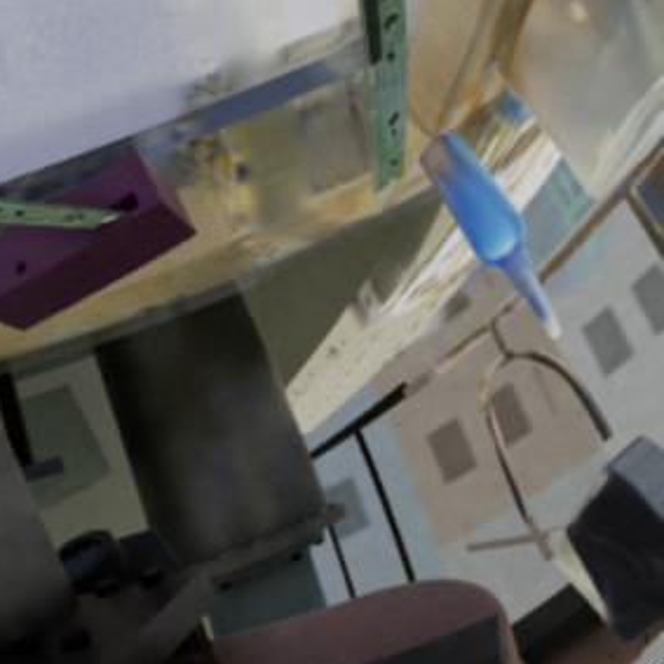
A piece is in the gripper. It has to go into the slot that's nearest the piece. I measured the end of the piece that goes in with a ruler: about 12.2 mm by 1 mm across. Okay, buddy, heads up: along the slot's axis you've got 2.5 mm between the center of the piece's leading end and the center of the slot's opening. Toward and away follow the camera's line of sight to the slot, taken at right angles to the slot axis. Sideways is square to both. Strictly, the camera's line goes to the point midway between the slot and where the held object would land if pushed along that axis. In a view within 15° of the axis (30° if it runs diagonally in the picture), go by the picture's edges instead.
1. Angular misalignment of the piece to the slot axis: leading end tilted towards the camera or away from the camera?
Away
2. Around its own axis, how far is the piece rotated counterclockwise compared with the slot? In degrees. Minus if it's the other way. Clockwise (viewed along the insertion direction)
-11
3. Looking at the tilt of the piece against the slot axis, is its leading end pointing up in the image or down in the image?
Up
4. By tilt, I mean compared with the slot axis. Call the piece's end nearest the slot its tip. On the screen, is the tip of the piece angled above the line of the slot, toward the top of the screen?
Yes
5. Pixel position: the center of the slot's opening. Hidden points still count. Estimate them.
(115, 211)
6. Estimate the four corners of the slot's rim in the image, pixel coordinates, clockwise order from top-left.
(91, 217), (133, 191), (140, 205), (96, 231)
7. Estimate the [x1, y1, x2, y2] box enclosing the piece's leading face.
[93, 211, 125, 228]
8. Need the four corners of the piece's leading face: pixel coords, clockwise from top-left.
(93, 225), (124, 211), (125, 214), (94, 228)
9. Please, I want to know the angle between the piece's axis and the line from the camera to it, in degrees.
28
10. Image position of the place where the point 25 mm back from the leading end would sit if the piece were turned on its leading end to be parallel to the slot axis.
(72, 193)
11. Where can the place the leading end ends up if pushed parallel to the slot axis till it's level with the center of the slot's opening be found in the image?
(112, 222)
